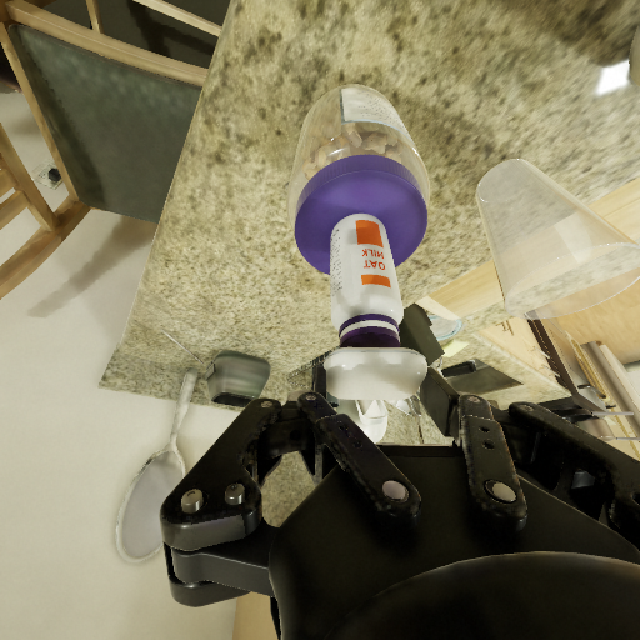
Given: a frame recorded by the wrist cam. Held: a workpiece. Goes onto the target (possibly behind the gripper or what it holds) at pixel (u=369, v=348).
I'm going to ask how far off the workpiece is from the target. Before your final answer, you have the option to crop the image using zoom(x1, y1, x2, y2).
zoom(300, 310, 430, 440)
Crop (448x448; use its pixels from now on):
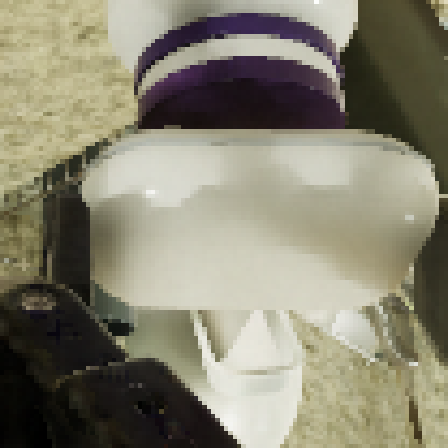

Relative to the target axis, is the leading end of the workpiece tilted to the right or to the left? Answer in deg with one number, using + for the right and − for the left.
0.0

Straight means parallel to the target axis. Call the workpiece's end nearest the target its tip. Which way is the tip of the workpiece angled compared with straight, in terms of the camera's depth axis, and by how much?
Away from the camera, 7.7°

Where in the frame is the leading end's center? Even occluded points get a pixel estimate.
(246,179)

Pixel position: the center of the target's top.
(239,132)

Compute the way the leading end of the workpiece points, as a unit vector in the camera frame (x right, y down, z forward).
[0.03, -0.76, 0.65]

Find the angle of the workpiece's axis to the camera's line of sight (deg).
58.2°

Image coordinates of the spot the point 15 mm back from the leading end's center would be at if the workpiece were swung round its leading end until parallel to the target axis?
(254,259)

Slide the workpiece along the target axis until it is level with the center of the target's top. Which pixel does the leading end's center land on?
(240,131)
